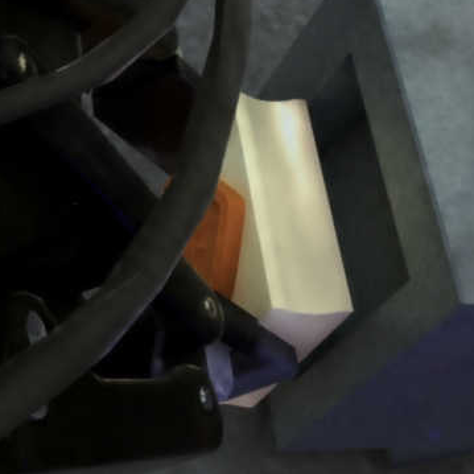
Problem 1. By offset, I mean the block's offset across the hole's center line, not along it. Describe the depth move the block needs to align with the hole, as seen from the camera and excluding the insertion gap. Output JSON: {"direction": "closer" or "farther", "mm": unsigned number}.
{"direction": "closer", "mm": 14.7}

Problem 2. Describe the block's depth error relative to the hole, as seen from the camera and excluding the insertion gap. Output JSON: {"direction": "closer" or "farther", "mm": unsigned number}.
{"direction": "farther", "mm": 14.7}

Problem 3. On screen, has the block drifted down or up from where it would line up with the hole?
Down

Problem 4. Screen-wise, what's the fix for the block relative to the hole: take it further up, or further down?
Take it further up on the screen.
